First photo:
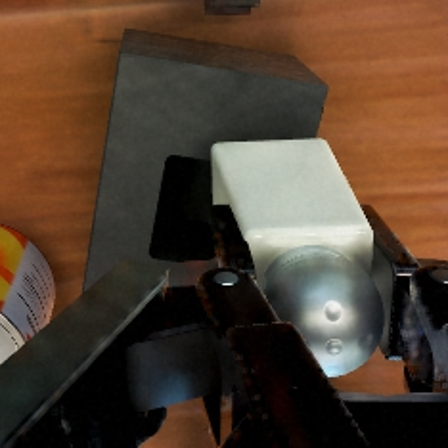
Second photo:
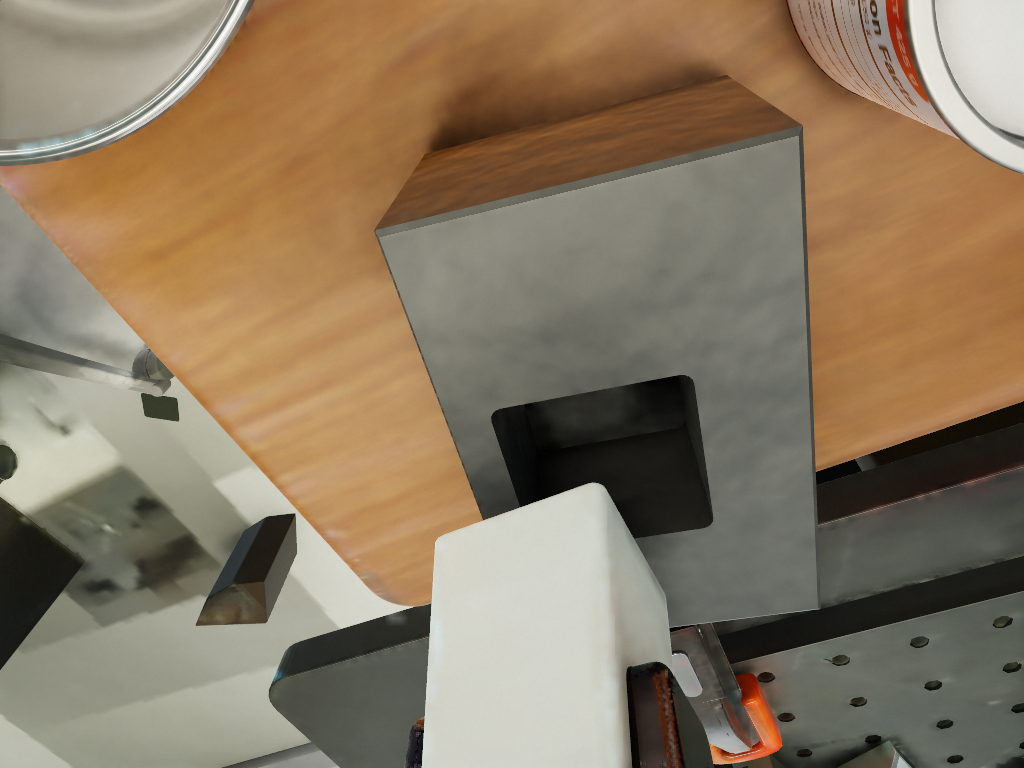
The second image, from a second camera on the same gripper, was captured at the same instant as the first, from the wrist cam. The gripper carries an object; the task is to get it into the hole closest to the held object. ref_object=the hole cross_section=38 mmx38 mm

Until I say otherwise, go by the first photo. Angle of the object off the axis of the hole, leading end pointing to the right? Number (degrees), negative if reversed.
1
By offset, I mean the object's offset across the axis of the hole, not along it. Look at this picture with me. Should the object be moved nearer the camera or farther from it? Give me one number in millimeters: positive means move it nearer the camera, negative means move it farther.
-6 mm
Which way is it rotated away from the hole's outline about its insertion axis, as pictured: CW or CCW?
CCW
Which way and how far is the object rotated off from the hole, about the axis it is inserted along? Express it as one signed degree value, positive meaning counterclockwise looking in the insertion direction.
+12°
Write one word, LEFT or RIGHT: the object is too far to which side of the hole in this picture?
RIGHT
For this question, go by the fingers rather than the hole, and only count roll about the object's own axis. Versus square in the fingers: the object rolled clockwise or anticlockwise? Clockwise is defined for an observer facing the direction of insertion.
Anticlockwise
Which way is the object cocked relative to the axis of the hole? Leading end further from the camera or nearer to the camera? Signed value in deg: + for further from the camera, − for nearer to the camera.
1
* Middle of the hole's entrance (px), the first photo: (213, 215)
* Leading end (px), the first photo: (268, 193)
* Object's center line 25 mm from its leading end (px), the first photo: (283, 227)
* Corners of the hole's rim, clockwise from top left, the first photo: (166, 153), (281, 171), (257, 274), (147, 257)
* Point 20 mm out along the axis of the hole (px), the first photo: (219, 243)
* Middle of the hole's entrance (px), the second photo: (606, 471)
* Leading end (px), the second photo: (552, 567)
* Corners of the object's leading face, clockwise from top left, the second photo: (431, 535), (600, 475), (668, 596), (513, 642)
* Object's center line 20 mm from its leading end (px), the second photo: (555, 654)
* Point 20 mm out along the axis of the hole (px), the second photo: (614, 545)
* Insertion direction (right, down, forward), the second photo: [0.05, -0.53, 0.85]
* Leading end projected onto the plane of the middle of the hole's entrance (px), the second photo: (552, 534)
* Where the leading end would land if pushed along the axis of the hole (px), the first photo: (263, 182)
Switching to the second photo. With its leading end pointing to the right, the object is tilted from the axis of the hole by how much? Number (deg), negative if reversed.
-1
